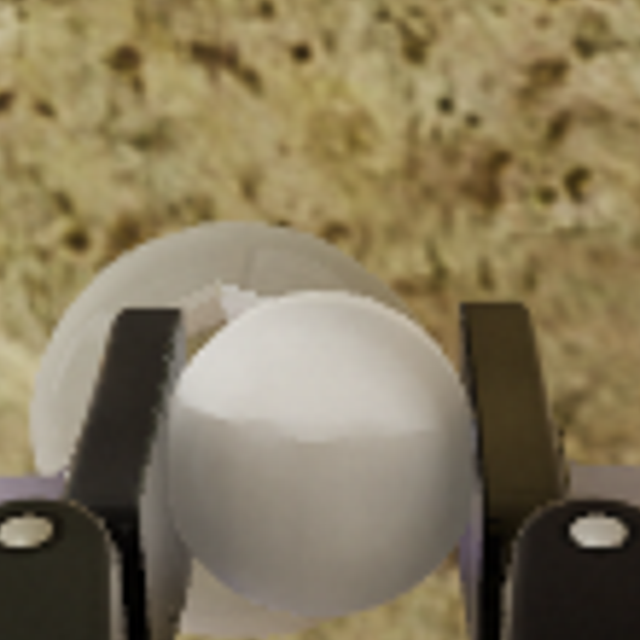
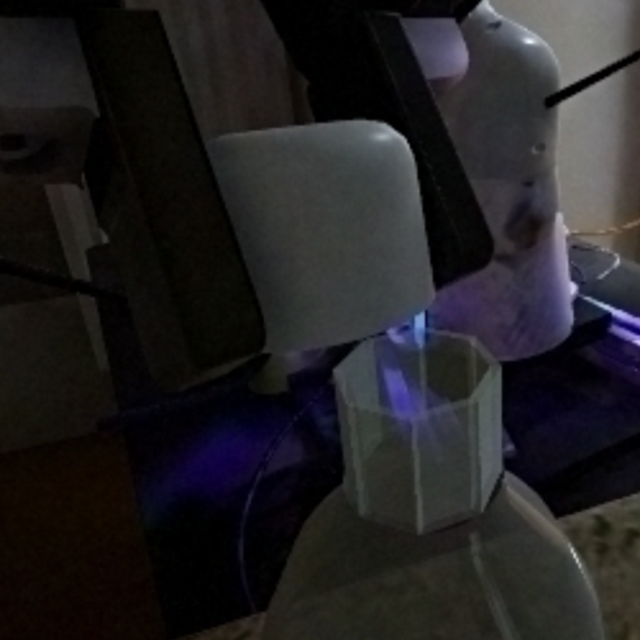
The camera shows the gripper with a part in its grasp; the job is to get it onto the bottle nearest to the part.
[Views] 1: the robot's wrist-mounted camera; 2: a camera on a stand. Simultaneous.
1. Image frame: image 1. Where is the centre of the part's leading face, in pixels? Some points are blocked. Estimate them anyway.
[323, 437]
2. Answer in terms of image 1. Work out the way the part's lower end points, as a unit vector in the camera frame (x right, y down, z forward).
[0.05, 0.04, 1.00]
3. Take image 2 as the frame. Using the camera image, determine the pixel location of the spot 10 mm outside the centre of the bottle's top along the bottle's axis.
[412, 302]
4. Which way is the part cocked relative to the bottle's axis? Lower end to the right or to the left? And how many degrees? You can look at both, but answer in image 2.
right, 3 degrees
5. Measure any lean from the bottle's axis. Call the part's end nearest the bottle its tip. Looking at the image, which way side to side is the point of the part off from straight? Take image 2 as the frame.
Right
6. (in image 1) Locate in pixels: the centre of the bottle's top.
[225, 390]
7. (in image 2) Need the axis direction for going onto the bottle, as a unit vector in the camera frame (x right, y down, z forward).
[0.04, 0.93, 0.36]
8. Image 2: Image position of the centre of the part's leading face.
[324, 311]
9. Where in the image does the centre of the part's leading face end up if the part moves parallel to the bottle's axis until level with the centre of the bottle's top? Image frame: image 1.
[321, 442]
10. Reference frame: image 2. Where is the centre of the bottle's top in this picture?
[416, 367]
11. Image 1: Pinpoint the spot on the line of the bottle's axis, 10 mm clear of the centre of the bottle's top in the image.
[221, 382]
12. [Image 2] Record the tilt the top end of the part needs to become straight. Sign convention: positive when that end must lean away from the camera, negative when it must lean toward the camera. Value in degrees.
-10°
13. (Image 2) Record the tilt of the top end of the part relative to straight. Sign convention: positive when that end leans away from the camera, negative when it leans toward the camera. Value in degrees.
10°
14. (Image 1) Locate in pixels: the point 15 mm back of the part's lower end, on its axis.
[319, 457]
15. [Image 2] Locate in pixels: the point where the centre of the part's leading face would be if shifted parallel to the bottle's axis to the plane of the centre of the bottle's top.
[333, 380]
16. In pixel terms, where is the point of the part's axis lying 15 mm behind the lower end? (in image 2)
[305, 195]
